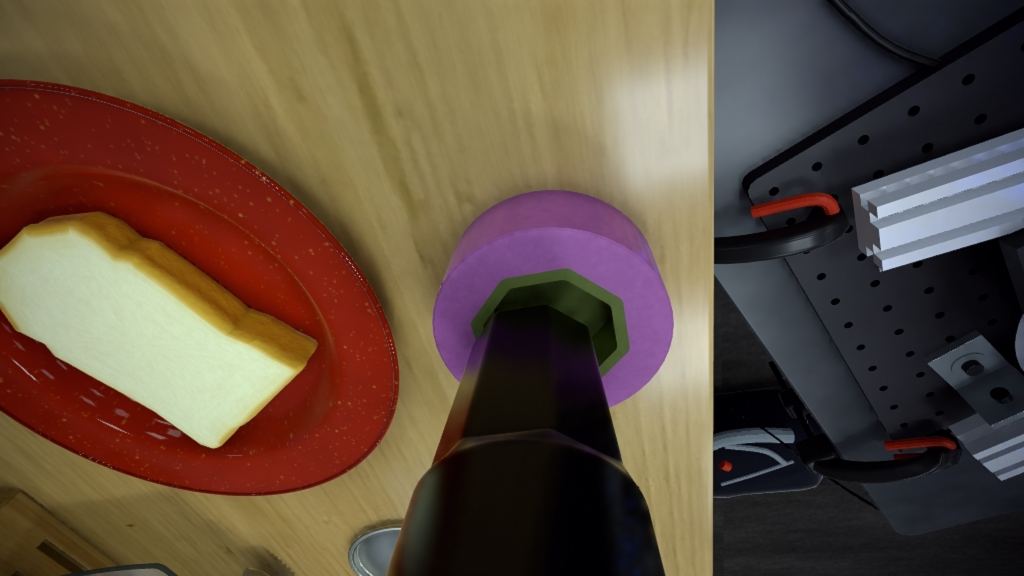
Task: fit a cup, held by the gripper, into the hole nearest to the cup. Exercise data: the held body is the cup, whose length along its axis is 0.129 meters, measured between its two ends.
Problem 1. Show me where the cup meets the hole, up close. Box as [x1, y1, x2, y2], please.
[260, 86, 750, 576]
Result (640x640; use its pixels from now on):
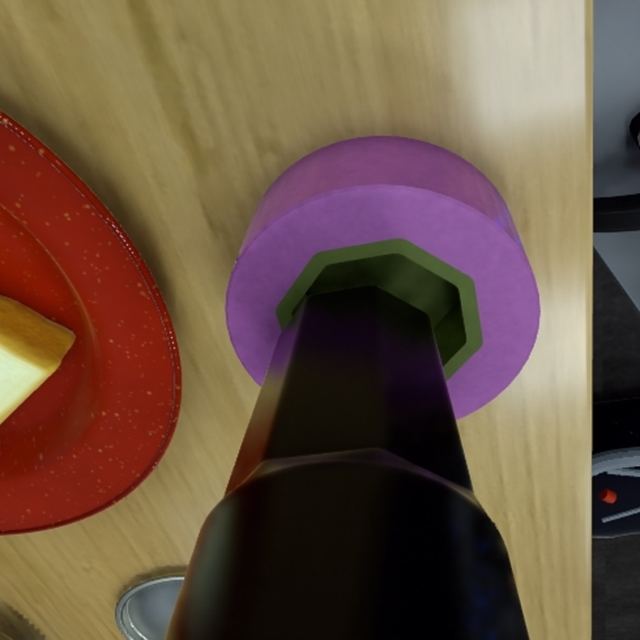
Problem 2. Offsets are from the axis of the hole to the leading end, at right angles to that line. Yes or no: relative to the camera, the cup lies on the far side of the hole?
Yes
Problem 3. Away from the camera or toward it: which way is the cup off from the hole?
away
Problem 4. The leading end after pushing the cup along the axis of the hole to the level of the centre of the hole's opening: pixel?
[358, 343]
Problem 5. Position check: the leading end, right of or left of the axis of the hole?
Left
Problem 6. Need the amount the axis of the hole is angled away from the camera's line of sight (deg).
39 degrees
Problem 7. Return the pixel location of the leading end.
[358, 348]
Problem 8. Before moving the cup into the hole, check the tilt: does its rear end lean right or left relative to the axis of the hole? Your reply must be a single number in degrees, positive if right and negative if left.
0
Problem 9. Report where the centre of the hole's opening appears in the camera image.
[379, 327]
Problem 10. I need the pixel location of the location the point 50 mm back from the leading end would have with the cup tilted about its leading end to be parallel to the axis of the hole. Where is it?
[352, 472]
